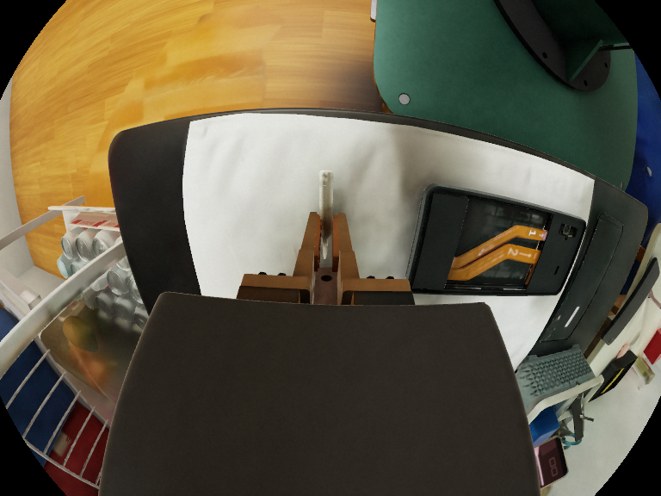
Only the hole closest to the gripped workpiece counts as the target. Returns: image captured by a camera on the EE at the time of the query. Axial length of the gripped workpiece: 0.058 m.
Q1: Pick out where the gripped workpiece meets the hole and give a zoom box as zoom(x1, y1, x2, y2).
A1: zoom(270, 210, 370, 310)
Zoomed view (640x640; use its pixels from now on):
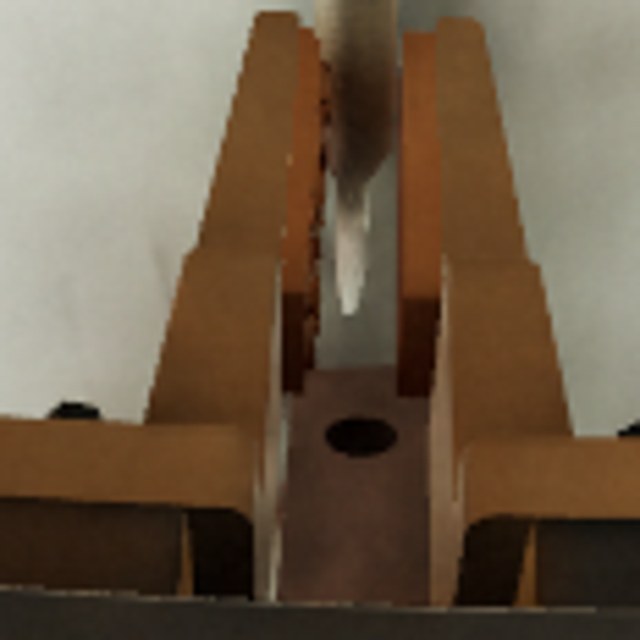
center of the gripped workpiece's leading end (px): (349, 311)
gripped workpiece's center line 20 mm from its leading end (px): (352, 138)
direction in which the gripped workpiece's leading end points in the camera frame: [-0.03, 0.84, 0.54]
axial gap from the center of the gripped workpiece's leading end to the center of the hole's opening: 9.1 mm
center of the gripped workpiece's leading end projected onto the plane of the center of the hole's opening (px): (359, 363)
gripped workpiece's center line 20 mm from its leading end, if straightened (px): (323, 178)
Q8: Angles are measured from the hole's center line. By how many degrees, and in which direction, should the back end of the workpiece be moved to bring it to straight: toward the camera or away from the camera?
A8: 16°, toward the camera
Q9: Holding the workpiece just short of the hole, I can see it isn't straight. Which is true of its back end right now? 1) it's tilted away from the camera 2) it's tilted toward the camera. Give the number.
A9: 1
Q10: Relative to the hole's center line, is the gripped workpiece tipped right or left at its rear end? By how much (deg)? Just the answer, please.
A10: 10 degrees right
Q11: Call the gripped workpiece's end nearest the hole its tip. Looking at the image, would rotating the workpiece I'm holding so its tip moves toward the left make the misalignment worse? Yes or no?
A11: Yes
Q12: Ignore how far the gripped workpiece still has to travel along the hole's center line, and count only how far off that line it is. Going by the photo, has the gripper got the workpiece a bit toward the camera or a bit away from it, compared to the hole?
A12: A bit away from the camera, 9.0 mm.
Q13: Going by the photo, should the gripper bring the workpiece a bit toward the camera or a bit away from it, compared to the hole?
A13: A bit toward the camera, 9.0 mm.
